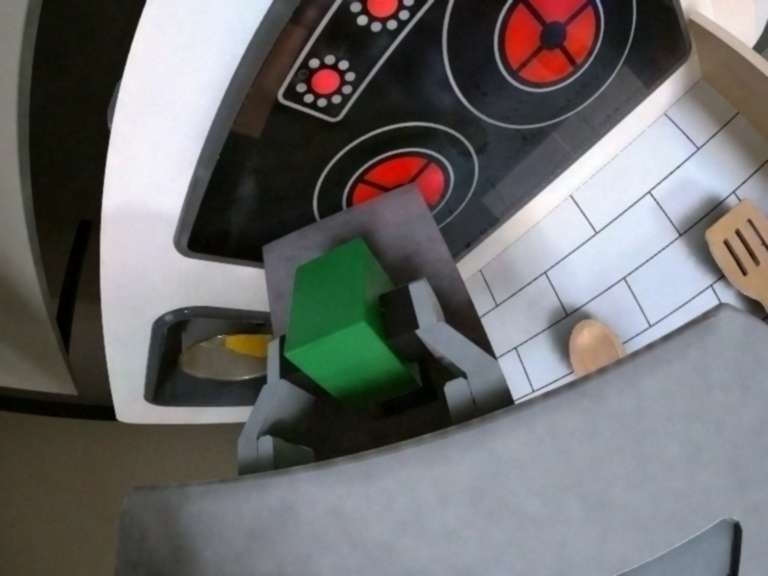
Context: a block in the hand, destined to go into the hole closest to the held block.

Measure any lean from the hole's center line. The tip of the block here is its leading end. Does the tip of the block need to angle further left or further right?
Further left
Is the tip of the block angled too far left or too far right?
Too far right
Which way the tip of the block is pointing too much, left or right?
It points too much to the right.
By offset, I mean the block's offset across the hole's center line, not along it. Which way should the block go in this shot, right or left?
It should go left.
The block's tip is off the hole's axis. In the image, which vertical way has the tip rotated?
Down
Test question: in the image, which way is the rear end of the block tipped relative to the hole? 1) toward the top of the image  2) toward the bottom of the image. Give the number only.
1
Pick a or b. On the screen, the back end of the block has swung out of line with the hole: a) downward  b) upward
b
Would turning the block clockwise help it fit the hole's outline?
No.
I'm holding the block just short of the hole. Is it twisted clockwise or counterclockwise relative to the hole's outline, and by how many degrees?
Clockwise, 4 degrees.
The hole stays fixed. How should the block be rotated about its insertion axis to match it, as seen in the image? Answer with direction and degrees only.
counterclockwise 4 degrees
